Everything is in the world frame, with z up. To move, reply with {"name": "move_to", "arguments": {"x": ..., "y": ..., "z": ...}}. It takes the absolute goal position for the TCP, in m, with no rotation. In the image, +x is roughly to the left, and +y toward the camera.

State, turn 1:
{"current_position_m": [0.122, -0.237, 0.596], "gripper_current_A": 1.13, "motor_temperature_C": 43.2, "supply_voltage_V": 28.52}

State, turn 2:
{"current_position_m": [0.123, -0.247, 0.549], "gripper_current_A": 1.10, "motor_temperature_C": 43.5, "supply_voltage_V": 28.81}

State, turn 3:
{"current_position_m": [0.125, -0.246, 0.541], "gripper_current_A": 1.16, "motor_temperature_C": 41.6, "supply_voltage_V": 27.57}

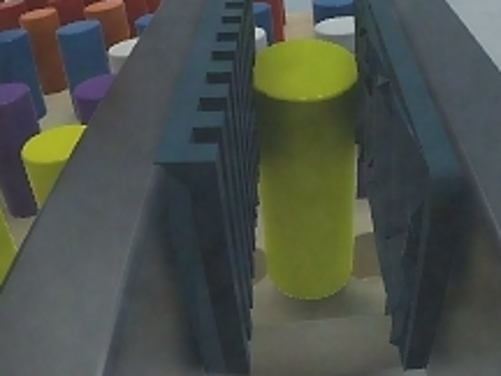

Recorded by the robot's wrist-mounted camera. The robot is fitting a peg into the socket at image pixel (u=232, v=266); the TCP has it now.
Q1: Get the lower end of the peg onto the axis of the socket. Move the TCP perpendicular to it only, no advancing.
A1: {"name": "move_to", "arguments": {"x": 0.140, "y": -0.254, "z": 0.541}}
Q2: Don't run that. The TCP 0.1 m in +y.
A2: {"name": "move_to", "arguments": {"x": 0.125, "y": -0.146, "z": 0.541}}
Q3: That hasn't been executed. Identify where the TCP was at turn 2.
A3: [0.123, -0.247, 0.549]
